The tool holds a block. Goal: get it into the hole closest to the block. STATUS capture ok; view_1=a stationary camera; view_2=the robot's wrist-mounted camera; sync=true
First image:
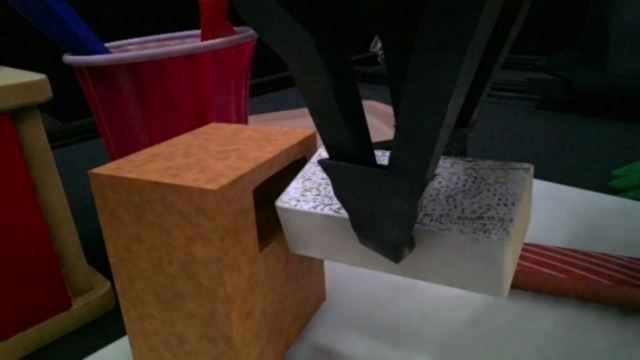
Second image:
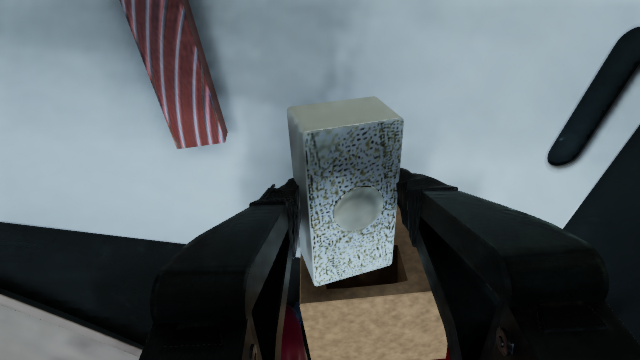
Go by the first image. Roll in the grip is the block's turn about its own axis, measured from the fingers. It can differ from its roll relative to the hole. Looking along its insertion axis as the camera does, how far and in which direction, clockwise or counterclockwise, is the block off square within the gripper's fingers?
It's 17° counterclockwise off square in the fingers.

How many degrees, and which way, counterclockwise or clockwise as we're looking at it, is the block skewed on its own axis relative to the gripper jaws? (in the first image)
17 degrees counterclockwise

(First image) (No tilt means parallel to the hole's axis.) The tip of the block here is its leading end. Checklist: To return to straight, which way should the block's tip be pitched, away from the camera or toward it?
The tip should be pitched 4° toward the camera.

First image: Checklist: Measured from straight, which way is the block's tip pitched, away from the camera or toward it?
The tip is pitched 4° away from the camera.

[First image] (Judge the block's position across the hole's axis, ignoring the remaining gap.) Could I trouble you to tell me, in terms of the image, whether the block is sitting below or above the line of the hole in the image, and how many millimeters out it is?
Above, 2.2 mm

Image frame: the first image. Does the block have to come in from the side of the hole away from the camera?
Yes

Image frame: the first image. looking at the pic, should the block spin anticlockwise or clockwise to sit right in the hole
clockwise

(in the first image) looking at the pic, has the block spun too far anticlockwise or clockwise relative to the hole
anticlockwise
